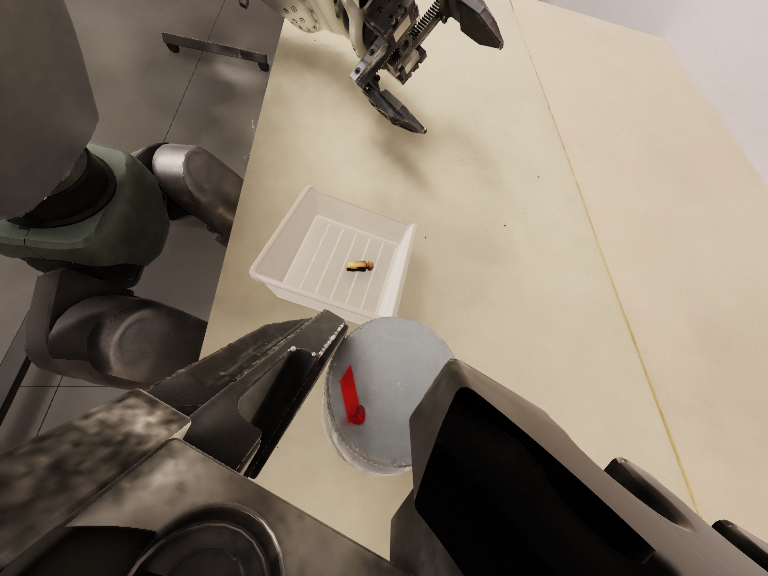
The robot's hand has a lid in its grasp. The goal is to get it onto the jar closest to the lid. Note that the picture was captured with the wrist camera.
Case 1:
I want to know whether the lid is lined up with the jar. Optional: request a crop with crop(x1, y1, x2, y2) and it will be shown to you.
crop(270, 210, 560, 500)
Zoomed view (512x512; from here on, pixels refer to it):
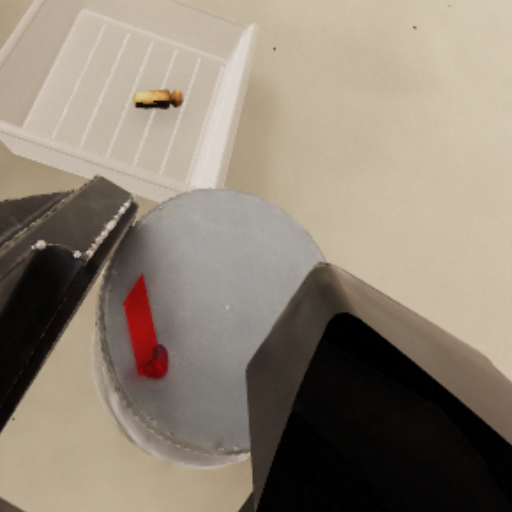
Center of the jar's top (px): (211, 349)
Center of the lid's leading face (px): (216, 310)
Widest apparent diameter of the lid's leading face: 254 px
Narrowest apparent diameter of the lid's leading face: 229 px
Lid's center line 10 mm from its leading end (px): (230, 307)
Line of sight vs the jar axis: 12°
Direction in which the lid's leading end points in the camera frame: [-0.24, 0.38, 0.89]
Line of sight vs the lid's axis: 16°
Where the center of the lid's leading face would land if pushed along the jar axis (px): (211, 311)
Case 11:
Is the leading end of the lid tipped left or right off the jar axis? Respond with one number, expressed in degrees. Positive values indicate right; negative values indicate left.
-3
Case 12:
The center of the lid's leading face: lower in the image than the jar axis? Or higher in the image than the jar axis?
Higher
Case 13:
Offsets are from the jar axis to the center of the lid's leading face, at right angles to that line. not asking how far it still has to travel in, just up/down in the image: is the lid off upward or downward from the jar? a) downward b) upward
b
